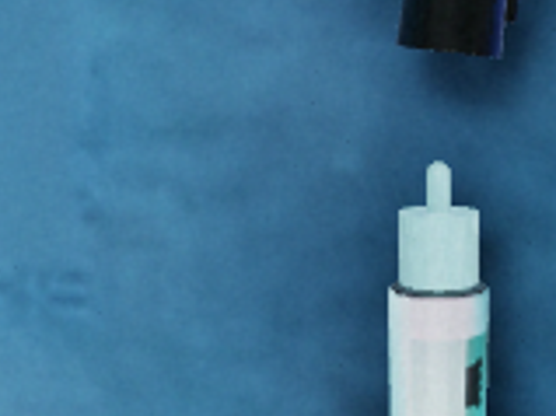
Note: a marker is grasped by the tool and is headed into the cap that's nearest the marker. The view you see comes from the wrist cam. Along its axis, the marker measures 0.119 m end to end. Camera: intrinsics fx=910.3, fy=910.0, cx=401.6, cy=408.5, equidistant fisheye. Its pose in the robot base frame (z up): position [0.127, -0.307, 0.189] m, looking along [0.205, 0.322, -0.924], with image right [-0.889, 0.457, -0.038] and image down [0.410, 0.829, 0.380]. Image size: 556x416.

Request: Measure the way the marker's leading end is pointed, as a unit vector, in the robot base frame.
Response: [-0.44, -0.90, -0.02]

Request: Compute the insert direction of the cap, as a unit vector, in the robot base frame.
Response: [-0.55, -0.83, 0.00]

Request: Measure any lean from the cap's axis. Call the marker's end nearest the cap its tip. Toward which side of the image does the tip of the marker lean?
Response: Left

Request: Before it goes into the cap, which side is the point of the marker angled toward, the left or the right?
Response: It's angled toward the left.

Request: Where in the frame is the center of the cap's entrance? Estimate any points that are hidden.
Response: [448, 52]

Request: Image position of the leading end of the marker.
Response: [438, 161]

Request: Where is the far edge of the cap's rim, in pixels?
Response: [448, 52]

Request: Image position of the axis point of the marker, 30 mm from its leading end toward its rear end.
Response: [438, 346]

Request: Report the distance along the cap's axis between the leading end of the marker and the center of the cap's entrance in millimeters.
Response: 17 mm

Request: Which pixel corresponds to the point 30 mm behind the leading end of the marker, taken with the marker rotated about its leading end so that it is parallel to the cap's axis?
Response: [416, 343]

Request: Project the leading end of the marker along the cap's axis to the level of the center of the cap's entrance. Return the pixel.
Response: [451, 52]
